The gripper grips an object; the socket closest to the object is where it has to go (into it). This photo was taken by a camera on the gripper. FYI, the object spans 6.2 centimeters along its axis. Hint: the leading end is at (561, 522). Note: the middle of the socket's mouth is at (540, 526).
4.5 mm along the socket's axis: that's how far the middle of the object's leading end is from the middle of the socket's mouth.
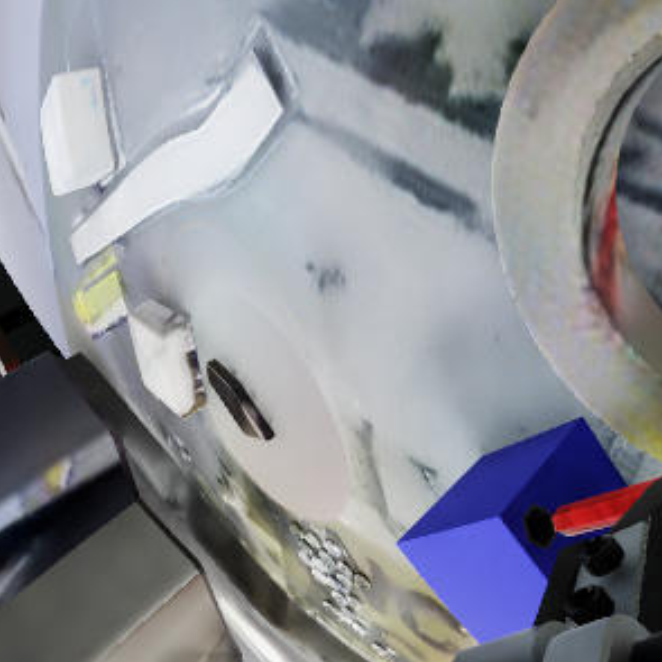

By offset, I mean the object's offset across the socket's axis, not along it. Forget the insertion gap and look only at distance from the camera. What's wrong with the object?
Too far from the camera.
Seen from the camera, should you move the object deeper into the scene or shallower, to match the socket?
Shallower
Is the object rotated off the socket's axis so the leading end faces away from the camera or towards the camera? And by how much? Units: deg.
0 degrees
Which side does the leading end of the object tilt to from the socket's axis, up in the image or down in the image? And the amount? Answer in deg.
0 degrees
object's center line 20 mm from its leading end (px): (631, 503)
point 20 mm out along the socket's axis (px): (607, 509)
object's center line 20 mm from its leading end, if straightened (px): (631, 503)
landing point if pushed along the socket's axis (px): (547, 525)
